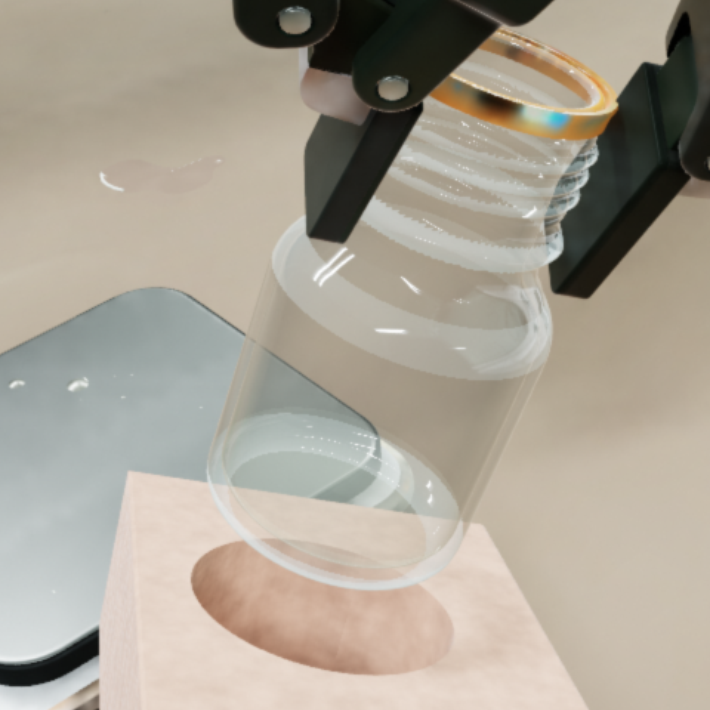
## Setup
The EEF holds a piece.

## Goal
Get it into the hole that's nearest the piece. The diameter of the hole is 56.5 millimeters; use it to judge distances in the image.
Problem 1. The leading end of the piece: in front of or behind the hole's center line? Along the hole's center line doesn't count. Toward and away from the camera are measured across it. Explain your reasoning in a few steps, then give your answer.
Leading end at (328, 513), hole at (323, 601)
Gap along the axis ≈ 16.1 mm
Pushed straight in, it lands at (311, 580)
Its miss has a component of 17.4 px away from the viewer
Scale that way ≈ 2.08 px/mm
Offset = 17.4 / 2.08 = 8.4 mm
Final answer: Behind

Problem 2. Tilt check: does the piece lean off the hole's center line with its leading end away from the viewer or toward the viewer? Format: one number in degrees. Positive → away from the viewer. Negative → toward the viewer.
11

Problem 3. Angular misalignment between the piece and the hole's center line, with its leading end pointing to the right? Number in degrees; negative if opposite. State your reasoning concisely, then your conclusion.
Leading end at (328, 513)
50 mm back along its center line: (407, 310)
If it were straight, that would be at (386, 286)
The difference has a component of 26.0 px to the right
At about 5.19 px/mm, that's 26.0 / 5.19 = 5.0 mm
Its rear end leans asin(5.0 / 50) = 6° that way, so its leading end points to the left
Final answer: -6
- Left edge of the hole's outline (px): (193, 567)
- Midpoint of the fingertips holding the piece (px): (444, 226)
